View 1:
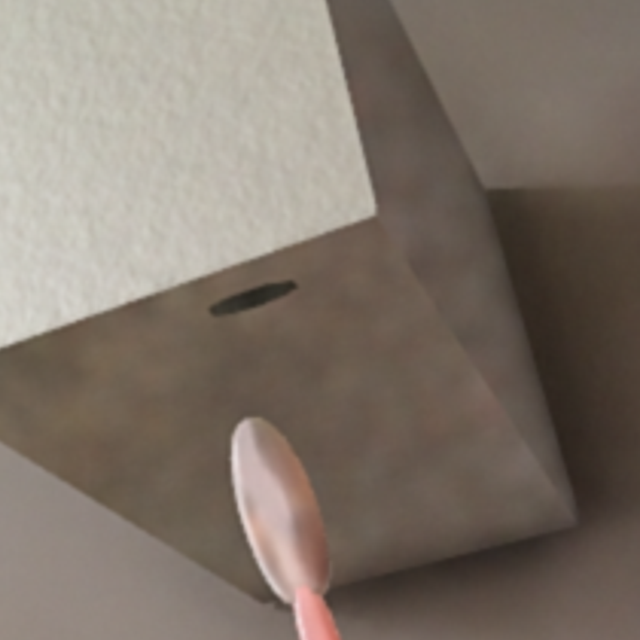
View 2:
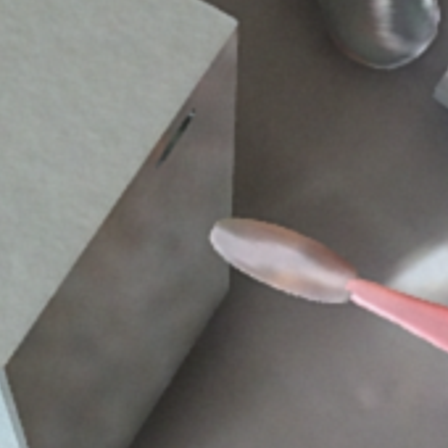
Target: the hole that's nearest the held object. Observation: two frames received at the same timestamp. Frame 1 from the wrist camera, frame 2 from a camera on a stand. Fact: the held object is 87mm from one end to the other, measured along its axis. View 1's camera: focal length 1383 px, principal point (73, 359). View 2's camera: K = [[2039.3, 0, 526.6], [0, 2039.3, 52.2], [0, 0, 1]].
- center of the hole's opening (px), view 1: (252, 298)
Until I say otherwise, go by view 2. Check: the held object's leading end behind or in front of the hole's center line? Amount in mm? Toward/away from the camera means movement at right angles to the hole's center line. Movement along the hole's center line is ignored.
5.4 mm behind
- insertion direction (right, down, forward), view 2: [-0.88, -0.47, 0.09]
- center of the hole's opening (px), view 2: (175, 138)
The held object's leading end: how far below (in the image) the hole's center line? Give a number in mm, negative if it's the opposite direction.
6.5
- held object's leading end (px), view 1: (249, 422)
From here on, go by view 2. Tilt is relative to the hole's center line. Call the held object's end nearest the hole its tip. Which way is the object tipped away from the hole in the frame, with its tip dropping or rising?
dropping
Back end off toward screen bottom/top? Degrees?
Toward screen top, 6°
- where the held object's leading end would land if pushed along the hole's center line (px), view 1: (236, 347)
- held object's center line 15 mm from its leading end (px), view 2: (342, 283)
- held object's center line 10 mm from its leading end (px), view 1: (283, 527)
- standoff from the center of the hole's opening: 7.4 mm
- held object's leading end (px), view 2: (213, 230)
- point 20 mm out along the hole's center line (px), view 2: (340, 229)
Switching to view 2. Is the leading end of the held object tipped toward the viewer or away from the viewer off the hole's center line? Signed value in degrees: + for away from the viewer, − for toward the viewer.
-3
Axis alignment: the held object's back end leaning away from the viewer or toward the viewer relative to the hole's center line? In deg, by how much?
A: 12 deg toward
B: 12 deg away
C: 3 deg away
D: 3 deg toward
C
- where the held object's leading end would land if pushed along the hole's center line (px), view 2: (154, 197)
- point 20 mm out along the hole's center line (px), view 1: (295, 524)
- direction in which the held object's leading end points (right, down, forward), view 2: [-0.92, -0.38, 0.01]
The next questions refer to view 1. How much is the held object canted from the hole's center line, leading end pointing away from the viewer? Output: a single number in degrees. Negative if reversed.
1
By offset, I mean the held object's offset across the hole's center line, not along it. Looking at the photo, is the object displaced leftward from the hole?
Yes
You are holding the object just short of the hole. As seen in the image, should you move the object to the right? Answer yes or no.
Yes
